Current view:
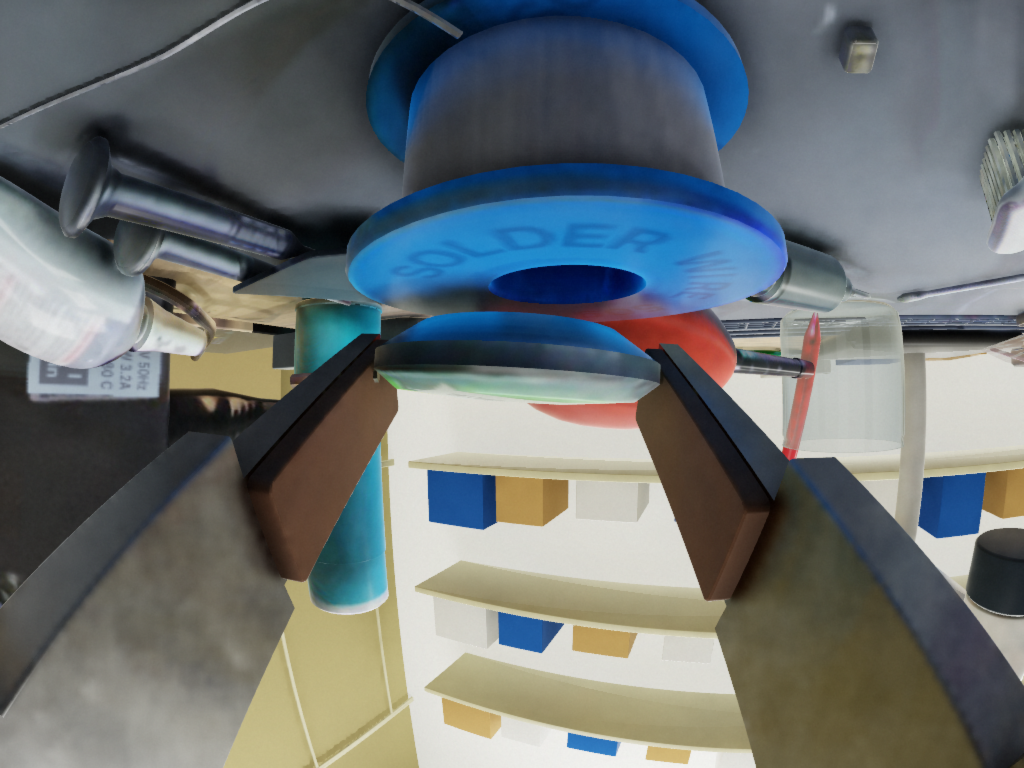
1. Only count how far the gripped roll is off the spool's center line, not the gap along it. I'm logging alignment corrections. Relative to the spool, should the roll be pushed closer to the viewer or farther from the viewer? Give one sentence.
It should be pushed closer to the viewer.

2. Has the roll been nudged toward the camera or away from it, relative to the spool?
Away from it

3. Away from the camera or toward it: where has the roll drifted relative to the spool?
Away from it

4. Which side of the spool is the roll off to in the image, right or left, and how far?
Left, 7.4 mm

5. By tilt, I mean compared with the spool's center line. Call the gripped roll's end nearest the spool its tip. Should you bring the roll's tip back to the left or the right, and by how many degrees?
The left, 3.9°

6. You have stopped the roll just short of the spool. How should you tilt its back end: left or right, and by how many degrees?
Right, 3.9°

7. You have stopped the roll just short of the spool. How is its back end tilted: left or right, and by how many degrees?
Left, 3.9°
